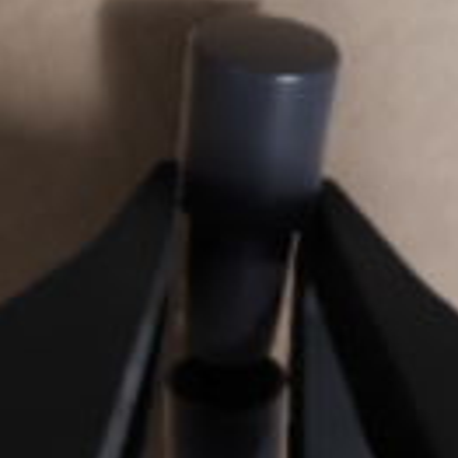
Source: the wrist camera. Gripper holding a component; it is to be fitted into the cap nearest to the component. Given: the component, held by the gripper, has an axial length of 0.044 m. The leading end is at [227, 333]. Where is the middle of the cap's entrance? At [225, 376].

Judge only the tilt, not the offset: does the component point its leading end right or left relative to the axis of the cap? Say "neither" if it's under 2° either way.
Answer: Left

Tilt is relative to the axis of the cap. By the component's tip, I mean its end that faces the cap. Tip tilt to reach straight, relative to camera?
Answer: 10° toward the camera.

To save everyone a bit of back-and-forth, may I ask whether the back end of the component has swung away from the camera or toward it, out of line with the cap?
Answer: Toward

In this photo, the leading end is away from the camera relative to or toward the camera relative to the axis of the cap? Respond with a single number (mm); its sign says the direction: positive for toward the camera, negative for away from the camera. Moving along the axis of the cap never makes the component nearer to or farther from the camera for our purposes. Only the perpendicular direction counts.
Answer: 0
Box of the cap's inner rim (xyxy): [171, 348, 279, 408]
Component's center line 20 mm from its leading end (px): [244, 213]
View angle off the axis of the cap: 56°
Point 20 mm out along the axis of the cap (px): [225, 250]
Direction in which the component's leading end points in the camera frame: [-0.05, 0.83, 0.56]
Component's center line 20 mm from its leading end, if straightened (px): [226, 200]
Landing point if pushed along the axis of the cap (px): [227, 377]
